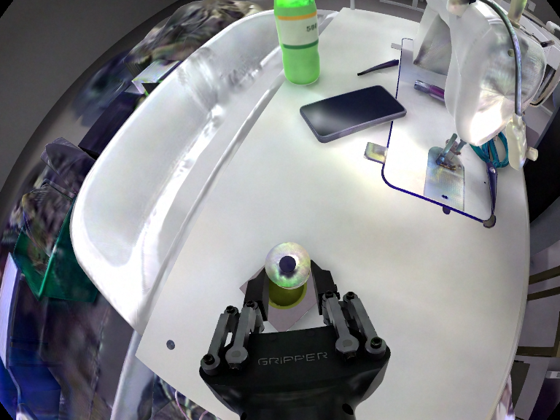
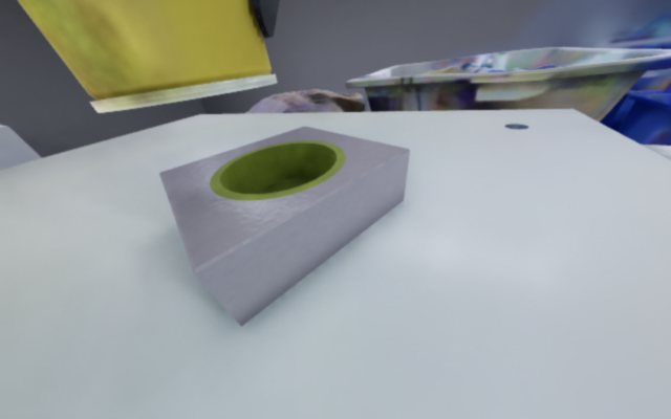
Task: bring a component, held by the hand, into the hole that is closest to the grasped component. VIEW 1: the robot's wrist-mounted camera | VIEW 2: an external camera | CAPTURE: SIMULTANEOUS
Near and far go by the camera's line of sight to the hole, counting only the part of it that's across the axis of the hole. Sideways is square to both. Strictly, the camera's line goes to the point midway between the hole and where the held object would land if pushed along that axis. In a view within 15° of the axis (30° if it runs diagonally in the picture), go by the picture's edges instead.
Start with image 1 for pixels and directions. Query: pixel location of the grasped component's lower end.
[290, 269]
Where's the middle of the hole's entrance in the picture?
[283, 286]
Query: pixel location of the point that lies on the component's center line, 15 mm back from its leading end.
[288, 266]
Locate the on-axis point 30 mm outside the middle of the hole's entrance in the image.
[279, 282]
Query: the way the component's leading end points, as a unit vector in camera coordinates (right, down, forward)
[0.12, 0.40, 0.91]
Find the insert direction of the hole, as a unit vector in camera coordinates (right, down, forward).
[0.14, 0.41, 0.90]
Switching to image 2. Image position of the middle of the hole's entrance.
[280, 163]
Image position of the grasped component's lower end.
[200, 95]
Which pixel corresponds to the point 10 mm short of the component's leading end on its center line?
[175, 41]
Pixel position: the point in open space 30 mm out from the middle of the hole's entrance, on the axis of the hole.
[250, 61]
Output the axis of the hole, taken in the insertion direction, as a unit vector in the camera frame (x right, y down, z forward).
[0.11, 0.79, 0.60]
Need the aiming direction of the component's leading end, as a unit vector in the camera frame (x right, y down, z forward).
[0.13, 0.80, 0.59]
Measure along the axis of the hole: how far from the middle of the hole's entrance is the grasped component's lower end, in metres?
0.0245 m
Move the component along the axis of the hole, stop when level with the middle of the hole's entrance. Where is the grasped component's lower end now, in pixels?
[240, 183]
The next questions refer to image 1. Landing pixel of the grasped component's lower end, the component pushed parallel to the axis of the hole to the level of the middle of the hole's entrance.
[292, 273]
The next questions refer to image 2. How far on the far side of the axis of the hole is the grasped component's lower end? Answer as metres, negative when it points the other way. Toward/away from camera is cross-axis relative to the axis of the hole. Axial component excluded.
-0.0077
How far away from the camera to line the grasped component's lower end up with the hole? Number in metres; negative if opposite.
0.0077
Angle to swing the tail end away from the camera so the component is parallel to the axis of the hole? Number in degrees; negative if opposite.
-1
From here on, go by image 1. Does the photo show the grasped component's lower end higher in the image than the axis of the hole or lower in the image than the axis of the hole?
Higher
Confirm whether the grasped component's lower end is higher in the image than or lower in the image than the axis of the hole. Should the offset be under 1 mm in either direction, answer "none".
Higher
